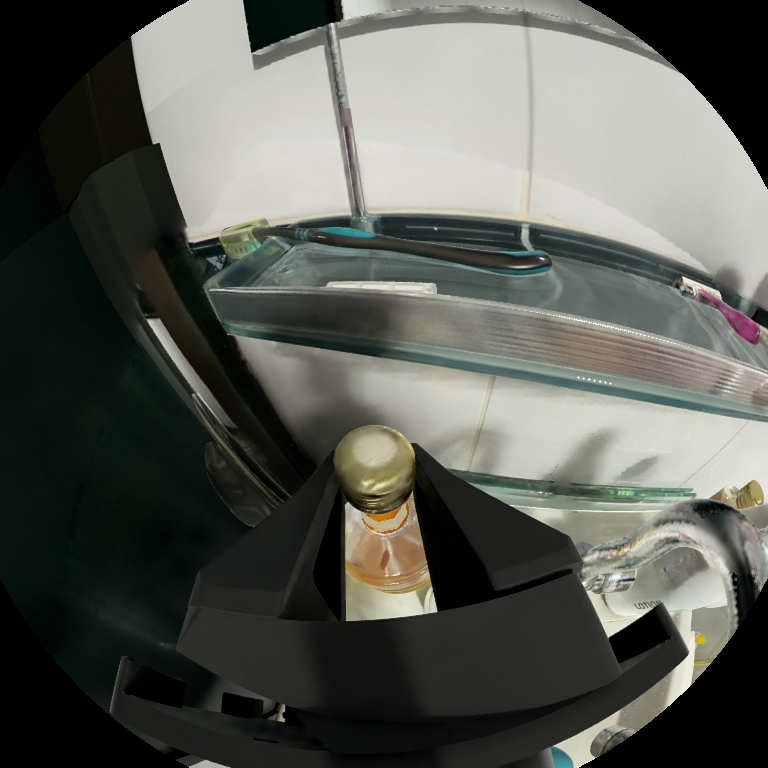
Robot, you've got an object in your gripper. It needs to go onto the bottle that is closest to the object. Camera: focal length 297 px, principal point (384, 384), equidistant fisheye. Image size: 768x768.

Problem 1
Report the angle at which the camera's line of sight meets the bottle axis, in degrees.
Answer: 21°
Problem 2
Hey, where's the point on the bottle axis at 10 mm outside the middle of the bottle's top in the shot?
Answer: (379, 494)
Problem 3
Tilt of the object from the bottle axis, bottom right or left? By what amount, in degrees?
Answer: left, 4°
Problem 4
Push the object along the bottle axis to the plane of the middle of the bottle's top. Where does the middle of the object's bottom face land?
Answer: (385, 505)
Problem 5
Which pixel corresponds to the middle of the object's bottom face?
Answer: (377, 479)
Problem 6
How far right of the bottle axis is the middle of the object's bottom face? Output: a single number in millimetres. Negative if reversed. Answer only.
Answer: 1.2
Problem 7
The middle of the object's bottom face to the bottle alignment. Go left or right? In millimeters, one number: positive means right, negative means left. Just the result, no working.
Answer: -1.2
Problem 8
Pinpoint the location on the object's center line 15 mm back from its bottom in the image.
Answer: (375, 463)
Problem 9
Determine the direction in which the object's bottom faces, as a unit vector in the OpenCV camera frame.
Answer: [0.01, 0.64, 0.77]
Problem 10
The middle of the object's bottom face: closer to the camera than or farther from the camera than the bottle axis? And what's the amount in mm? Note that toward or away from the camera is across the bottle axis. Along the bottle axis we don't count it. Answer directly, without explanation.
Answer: closer, 2.6 mm
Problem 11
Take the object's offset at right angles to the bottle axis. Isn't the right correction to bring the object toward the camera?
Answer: No
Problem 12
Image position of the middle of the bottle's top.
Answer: (381, 501)
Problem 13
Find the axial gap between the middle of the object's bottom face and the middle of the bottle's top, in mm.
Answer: 32.4 mm
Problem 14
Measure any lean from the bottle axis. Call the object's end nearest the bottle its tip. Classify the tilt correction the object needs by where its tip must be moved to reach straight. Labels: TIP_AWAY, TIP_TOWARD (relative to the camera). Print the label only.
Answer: TIP_TOWARD
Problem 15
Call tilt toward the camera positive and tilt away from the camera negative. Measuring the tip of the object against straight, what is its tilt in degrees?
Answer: -4°
